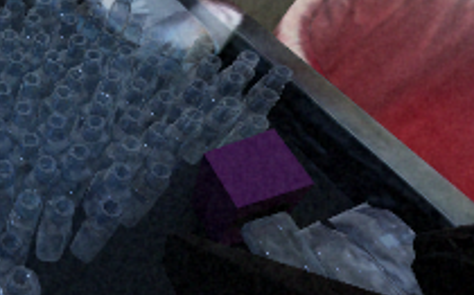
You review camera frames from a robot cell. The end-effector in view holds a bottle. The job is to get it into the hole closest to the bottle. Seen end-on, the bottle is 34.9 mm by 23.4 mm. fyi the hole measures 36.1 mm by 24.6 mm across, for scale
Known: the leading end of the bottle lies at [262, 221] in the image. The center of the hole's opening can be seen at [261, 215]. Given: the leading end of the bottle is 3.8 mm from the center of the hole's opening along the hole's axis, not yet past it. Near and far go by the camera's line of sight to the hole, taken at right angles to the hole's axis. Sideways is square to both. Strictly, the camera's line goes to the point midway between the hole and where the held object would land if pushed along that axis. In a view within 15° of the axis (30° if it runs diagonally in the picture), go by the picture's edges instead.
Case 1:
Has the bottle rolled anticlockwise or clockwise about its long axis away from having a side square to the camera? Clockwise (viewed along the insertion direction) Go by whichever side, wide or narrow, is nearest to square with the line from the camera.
Clockwise

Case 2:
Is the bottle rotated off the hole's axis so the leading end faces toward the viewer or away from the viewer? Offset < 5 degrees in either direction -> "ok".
ok

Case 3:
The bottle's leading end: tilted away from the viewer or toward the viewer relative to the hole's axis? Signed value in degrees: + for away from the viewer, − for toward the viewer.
1

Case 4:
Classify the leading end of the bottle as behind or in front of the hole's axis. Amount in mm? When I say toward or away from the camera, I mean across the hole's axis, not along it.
Hard to tell from this view: somewhere between 6.0 mm in front and 24.0 mm behind. I'd look again from closer, or from another side.
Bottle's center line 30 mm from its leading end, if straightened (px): [284, 255]
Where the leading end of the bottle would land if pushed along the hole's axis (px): [259, 217]
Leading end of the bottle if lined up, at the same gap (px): [264, 219]
